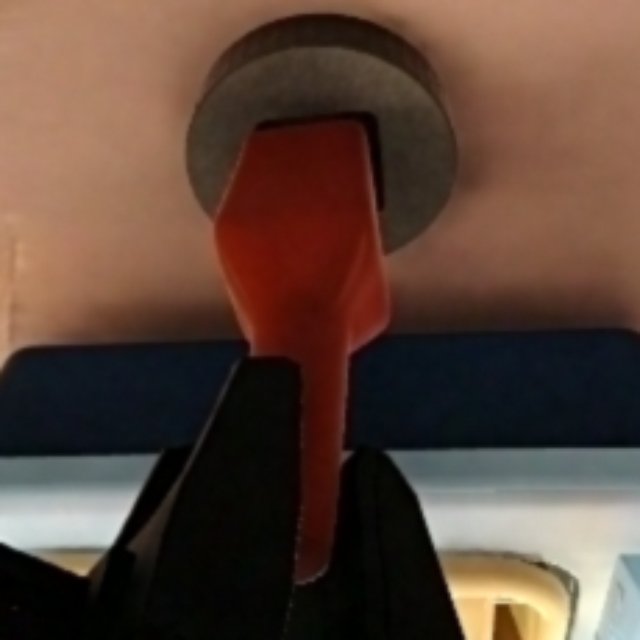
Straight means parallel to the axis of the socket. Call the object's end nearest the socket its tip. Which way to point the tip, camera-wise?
Toward the camera.

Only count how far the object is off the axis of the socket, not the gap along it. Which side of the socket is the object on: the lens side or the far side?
the lens side

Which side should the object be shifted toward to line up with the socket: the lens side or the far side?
the far side

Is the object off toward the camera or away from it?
toward

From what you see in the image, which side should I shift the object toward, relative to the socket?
The right

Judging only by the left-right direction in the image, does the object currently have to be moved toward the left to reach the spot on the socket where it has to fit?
No

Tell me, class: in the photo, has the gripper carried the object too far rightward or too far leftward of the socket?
It has carried it too far leftward.
